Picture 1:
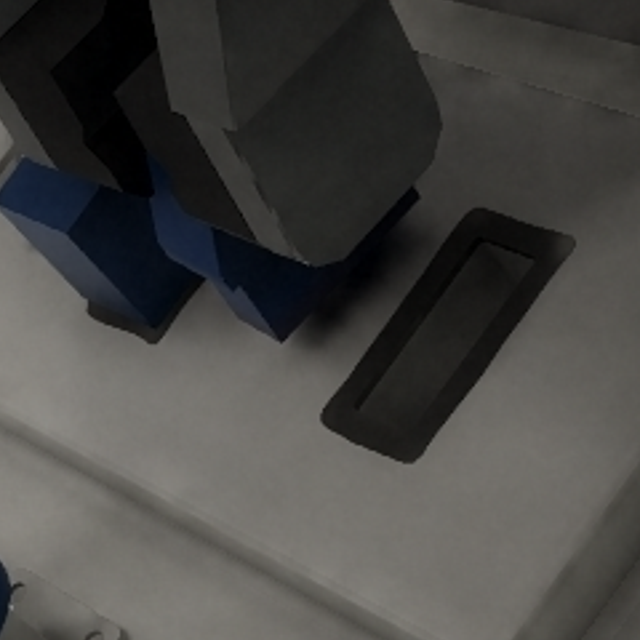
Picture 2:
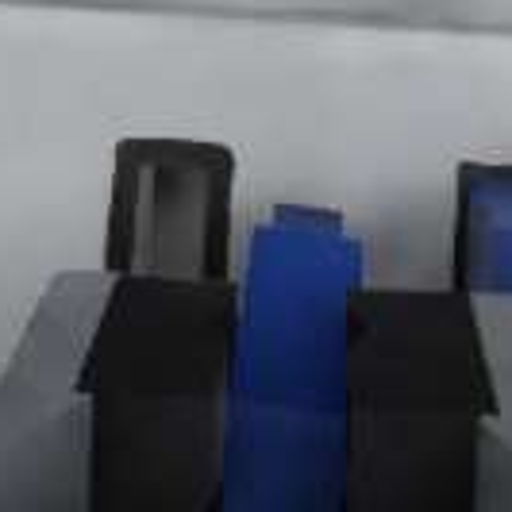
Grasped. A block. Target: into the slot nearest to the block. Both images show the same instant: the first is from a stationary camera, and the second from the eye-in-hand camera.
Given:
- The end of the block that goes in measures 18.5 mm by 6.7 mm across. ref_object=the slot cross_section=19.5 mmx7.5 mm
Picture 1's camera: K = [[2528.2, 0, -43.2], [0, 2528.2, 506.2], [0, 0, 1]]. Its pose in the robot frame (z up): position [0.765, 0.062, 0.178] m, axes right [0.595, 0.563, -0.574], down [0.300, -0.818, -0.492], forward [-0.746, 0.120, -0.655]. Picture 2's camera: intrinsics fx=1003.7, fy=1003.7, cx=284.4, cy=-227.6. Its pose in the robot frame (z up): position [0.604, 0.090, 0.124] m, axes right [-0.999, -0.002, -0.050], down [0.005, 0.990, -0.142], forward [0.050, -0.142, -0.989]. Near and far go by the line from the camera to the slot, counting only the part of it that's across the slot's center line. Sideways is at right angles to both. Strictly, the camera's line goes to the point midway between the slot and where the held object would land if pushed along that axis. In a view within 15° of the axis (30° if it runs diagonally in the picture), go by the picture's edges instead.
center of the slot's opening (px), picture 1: [443, 333]
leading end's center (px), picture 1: [329, 258]
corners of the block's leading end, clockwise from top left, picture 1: [374, 174], [421, 197], [281, 344], [237, 318]
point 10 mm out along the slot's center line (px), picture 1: [391, 270]
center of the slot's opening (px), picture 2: [166, 265]
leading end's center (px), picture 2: [296, 302]
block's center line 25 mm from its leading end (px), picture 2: [283, 466]
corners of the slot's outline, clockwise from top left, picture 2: [137, 163], [209, 168], [196, 370], [122, 364]
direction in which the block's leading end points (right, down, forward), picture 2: [0.05, 0.05, 1.00]
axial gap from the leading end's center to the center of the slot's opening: 3.6 mm
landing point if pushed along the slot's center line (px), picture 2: [297, 288]
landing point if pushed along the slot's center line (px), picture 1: [347, 279]
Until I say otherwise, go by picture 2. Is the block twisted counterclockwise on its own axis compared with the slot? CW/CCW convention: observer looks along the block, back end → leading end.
no
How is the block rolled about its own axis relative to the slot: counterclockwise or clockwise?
clockwise
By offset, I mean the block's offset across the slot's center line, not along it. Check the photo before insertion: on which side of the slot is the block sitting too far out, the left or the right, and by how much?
The right, 13.4 mm
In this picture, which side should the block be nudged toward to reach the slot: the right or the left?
It should be nudged toward the left.
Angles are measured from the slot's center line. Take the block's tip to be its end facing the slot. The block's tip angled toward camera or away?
toward
